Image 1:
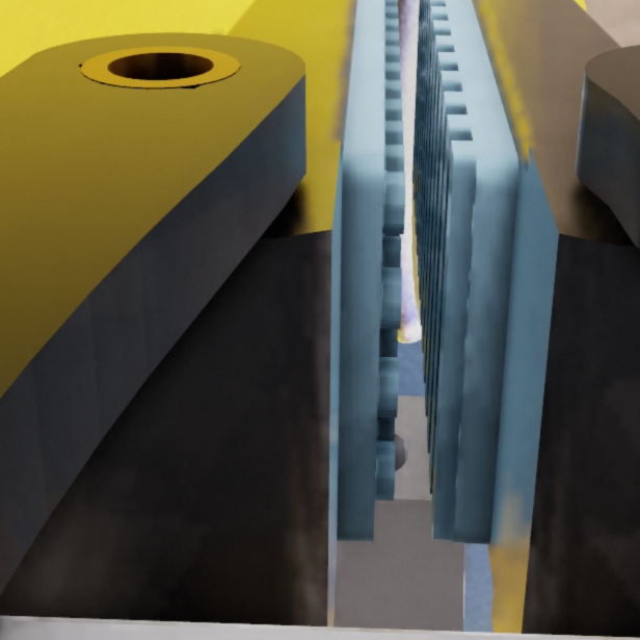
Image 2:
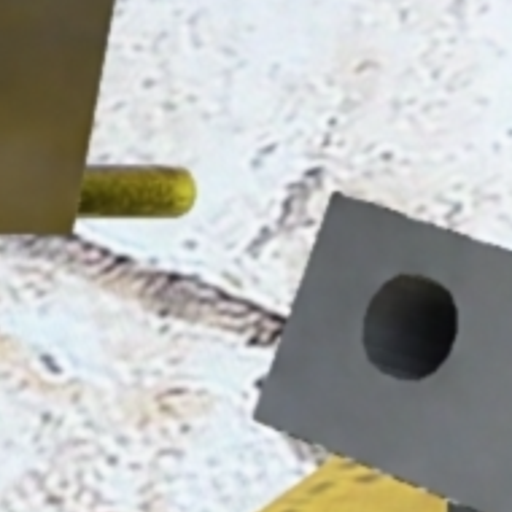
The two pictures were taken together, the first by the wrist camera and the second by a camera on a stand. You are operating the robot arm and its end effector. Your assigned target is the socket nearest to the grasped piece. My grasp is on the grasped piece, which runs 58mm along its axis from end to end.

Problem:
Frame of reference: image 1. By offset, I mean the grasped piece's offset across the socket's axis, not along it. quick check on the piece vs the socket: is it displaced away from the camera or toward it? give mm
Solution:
toward the camera, 4.1 mm
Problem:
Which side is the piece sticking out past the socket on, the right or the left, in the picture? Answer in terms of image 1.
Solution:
right
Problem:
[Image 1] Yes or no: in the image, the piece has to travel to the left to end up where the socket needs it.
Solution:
Yes
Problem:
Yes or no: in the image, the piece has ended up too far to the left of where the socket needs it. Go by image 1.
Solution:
No
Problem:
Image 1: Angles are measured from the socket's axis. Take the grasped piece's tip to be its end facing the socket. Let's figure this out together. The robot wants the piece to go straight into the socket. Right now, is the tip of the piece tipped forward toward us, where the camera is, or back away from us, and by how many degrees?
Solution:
Forward toward us, 12 degrees.
